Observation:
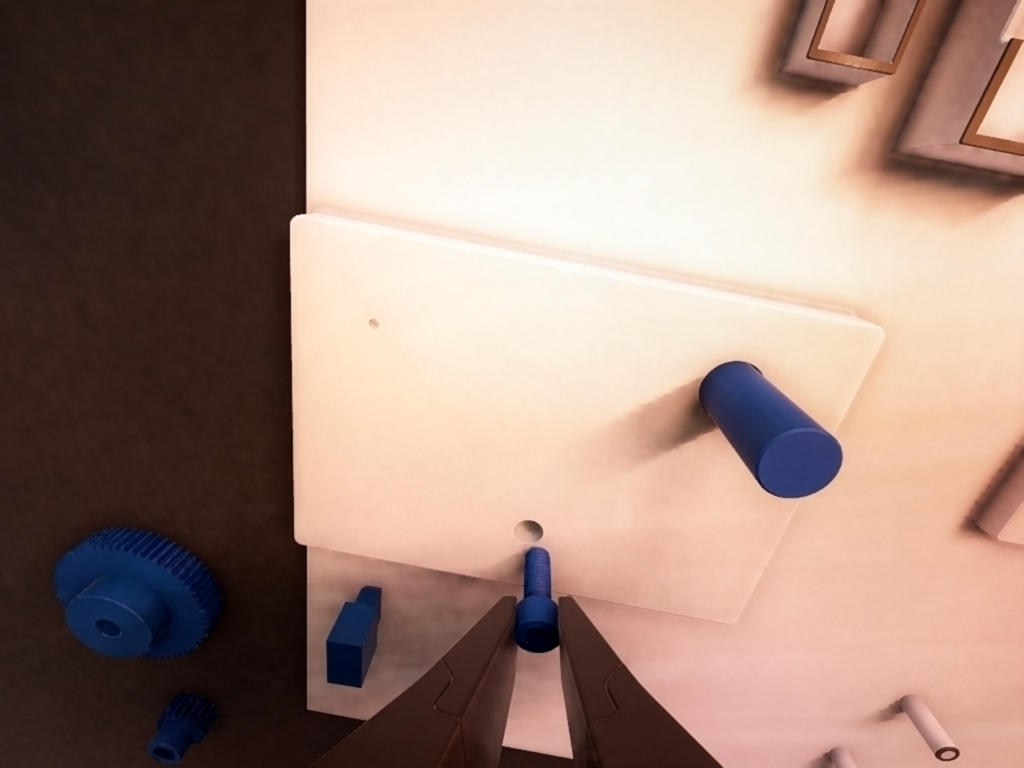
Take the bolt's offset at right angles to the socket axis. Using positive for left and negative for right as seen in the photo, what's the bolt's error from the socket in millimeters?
-3 mm
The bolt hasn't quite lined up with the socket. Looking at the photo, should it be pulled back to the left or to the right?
It should be pulled back to the left.
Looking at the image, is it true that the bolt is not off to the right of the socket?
No
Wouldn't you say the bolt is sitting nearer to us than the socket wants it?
No
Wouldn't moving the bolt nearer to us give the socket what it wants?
Yes
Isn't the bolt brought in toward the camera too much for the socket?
No
